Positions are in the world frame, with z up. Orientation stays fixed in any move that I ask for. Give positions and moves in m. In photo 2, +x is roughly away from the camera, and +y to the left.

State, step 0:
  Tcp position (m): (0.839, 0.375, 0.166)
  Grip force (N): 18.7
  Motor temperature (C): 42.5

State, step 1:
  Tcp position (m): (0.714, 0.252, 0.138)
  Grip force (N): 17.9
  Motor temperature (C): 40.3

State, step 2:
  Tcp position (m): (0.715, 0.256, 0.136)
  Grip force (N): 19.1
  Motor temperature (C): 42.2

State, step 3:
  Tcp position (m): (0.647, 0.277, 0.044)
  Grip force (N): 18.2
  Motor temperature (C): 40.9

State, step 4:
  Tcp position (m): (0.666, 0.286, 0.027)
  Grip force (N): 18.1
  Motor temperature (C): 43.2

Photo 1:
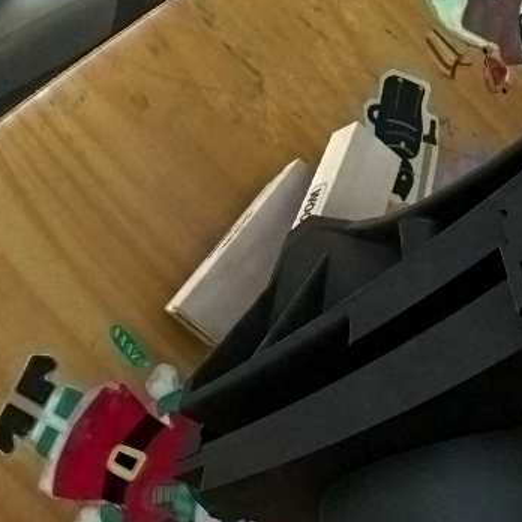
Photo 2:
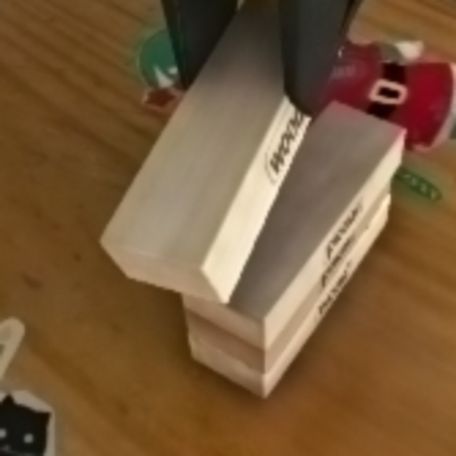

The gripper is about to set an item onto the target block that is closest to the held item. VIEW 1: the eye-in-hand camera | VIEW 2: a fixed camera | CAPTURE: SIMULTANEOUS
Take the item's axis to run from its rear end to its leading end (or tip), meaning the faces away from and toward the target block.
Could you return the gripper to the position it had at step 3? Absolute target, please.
(0.647, 0.277, 0.044)
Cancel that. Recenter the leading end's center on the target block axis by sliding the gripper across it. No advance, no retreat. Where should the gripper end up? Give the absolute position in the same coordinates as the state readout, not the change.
(0.672, 0.272, 0.027)
